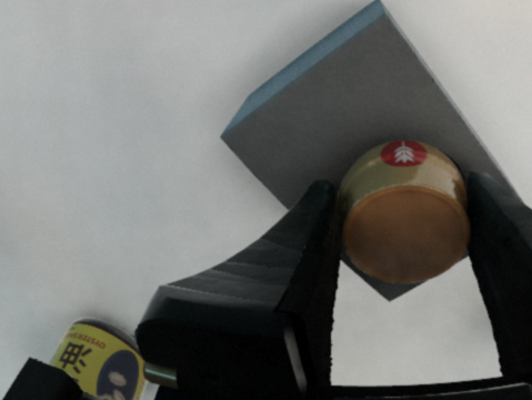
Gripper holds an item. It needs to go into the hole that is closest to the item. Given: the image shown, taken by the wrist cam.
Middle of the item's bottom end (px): (402, 194)
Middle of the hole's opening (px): (404, 202)
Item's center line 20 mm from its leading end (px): (406, 235)
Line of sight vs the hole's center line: 34°
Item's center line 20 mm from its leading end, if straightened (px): (410, 235)
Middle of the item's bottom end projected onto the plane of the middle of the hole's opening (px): (401, 188)
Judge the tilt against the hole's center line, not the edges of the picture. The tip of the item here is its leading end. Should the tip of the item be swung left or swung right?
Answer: It should be swung left.
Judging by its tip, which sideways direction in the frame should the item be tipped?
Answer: Left
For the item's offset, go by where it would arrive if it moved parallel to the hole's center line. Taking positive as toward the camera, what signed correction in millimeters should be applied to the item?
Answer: -5.3 mm
